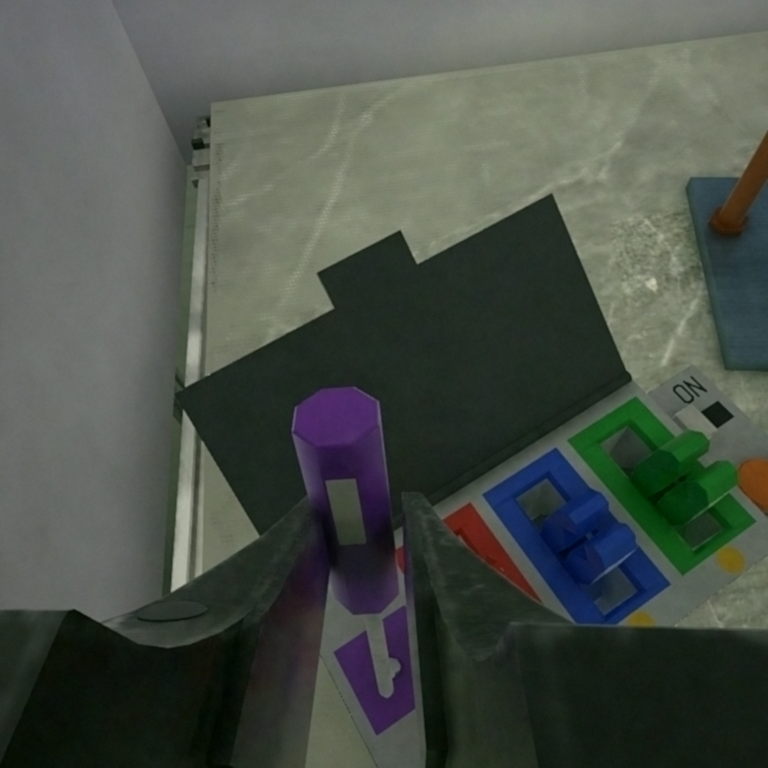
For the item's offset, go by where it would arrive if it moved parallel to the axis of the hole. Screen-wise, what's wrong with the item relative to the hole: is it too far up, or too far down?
It's too far down on the screen.
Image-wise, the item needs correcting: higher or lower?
Higher
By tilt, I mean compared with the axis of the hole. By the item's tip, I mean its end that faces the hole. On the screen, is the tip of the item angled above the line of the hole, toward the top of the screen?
No
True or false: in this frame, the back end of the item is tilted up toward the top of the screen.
True
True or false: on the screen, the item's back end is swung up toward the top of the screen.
True
